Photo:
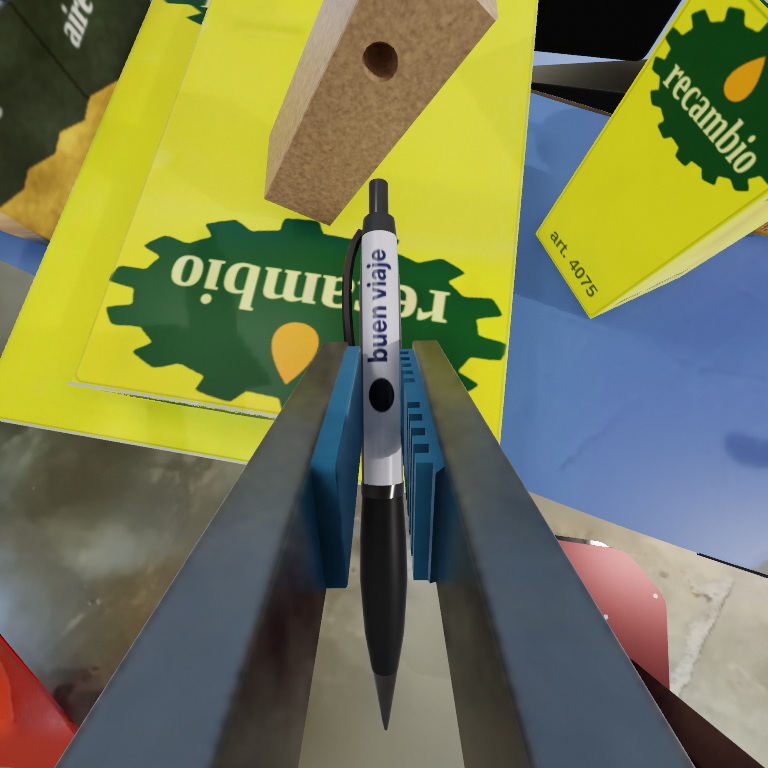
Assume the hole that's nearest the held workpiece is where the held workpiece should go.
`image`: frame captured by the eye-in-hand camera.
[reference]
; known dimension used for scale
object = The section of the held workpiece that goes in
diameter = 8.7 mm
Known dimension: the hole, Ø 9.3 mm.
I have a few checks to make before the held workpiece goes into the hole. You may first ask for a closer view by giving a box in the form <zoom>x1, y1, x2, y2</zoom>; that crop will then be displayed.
<zoom>260, 0, 610, 350</zoom>
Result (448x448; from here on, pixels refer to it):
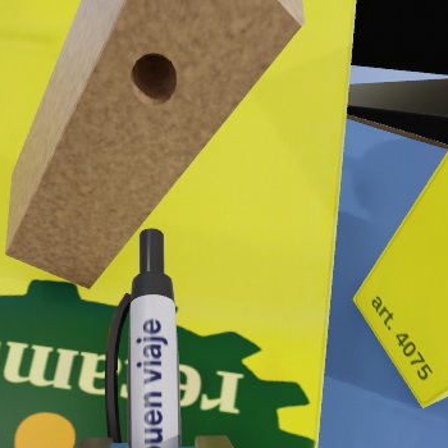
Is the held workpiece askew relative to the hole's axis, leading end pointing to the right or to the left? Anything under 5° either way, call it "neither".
neither
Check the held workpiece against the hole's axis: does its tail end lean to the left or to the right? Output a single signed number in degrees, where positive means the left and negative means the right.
-1
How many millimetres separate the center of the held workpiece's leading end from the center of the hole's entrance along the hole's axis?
28.8 mm
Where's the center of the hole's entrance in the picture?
[153, 80]
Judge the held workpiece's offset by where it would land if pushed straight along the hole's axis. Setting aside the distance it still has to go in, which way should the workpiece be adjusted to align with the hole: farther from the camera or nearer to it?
Nearer
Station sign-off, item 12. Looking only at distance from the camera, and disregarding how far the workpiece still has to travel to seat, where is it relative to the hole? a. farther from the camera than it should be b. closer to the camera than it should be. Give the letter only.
a
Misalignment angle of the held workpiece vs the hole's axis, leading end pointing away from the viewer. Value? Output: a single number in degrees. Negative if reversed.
-8
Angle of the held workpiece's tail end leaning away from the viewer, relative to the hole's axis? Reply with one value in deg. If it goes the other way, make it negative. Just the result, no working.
8
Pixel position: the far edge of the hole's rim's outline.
[153, 105]
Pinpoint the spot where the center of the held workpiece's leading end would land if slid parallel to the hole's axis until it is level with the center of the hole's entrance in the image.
[151, 125]
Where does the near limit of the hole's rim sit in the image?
[153, 52]
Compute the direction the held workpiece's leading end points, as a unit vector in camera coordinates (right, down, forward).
[-0.01, -1.00, 0.08]
